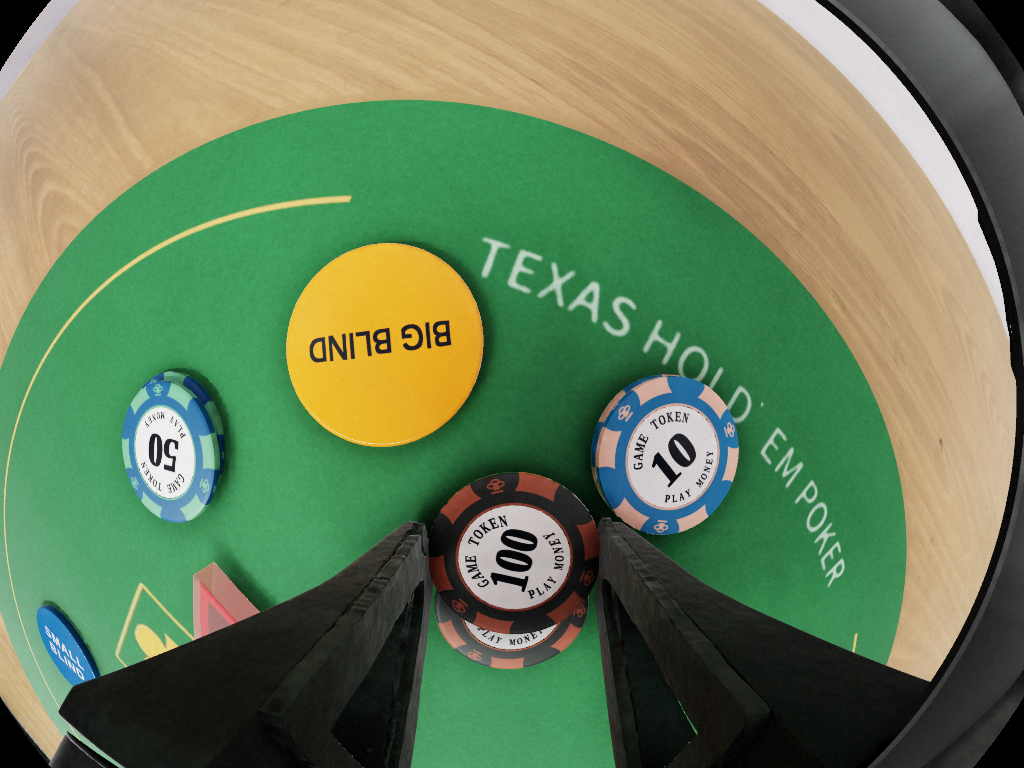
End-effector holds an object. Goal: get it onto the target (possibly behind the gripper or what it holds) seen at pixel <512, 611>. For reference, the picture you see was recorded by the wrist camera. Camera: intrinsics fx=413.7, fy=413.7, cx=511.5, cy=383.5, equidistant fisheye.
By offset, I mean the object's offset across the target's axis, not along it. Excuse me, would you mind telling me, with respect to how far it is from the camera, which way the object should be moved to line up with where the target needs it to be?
Farther from the camera
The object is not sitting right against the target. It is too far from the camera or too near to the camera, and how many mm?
Too near to the camera, by 17 mm.
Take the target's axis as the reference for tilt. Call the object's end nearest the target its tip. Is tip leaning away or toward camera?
away
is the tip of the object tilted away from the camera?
yes
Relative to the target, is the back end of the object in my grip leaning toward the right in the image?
No
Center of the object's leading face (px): [514, 555]
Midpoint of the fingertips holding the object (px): [514, 545]
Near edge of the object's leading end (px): [500, 472]
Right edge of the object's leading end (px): [598, 540]
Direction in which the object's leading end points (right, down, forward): [0.00, 0.11, 0.99]
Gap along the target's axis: 4 mm
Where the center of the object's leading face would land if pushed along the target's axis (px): [513, 549]
